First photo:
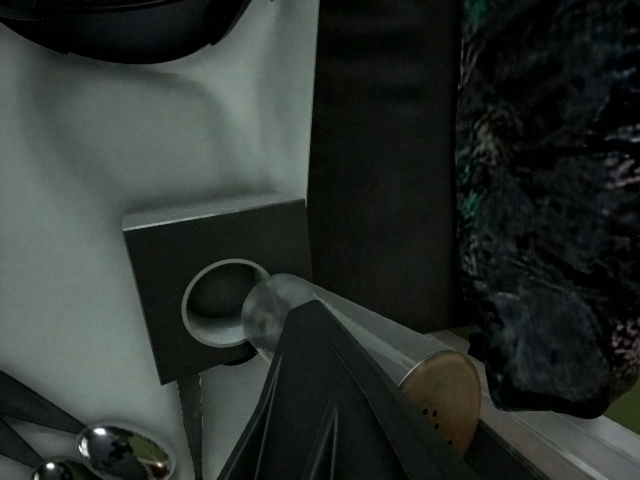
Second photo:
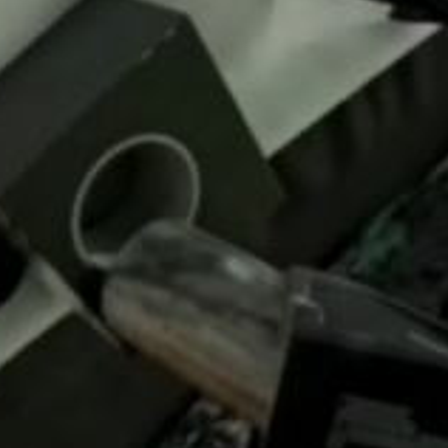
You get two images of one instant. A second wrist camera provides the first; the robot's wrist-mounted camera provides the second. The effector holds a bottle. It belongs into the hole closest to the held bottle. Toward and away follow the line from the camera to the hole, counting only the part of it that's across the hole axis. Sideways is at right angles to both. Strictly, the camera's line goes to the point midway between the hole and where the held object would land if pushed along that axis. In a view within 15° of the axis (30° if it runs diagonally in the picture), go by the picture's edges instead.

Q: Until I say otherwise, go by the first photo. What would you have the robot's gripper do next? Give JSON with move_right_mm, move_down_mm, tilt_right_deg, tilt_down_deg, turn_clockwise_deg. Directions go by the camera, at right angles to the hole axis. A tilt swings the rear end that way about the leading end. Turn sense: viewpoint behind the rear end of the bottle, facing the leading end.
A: {"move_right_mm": -18.2, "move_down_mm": -6.4, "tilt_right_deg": -4, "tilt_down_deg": 5, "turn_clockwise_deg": 0}
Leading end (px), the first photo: (279, 312)
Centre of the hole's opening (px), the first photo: (231, 304)
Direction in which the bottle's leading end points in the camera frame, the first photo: [-0.51, -0.12, 0.85]
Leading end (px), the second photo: (153, 280)
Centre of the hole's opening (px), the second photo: (138, 207)
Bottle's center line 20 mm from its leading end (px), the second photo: (212, 314)
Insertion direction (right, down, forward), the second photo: [-0.57, -0.44, 0.69]
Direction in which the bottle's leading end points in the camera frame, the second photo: [-0.66, -0.42, 0.63]
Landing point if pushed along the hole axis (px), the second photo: (147, 275)
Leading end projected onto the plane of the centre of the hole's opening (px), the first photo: (277, 309)
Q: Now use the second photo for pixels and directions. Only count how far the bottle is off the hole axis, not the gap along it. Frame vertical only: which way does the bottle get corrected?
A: Toward the top
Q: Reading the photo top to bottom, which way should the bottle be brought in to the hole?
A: Toward the top
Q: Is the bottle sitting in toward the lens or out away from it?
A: out
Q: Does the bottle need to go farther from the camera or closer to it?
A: Closer to the camera, by 14.9 mm.
